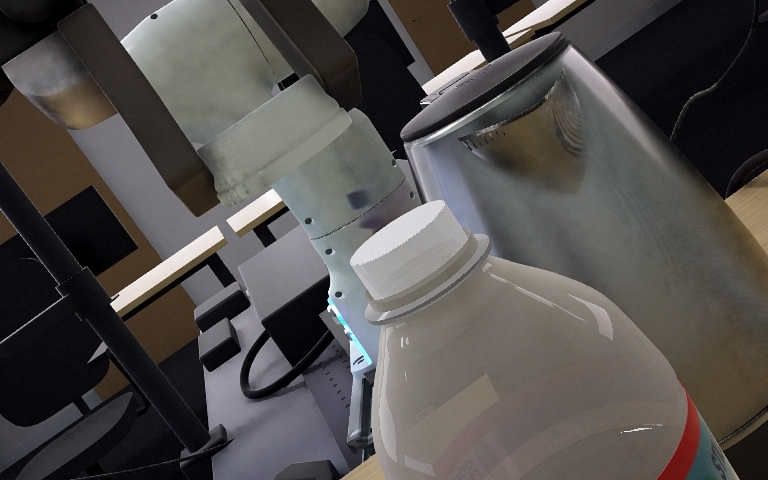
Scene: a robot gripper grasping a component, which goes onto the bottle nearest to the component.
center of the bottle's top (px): [396, 231]
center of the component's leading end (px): [289, 164]
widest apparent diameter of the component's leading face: 153 px
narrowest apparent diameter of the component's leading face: 12 px
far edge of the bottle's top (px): [389, 223]
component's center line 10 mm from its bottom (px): [257, 119]

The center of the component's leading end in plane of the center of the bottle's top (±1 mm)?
no
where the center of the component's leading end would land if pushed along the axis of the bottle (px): [357, 265]
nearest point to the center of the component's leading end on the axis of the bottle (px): [331, 133]

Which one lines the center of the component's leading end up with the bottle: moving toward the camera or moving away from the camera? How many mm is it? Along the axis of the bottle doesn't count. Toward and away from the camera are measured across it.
6 mm away

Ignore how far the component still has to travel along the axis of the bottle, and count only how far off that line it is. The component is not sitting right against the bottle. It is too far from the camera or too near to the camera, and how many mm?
Too near to the camera, by 6 mm.
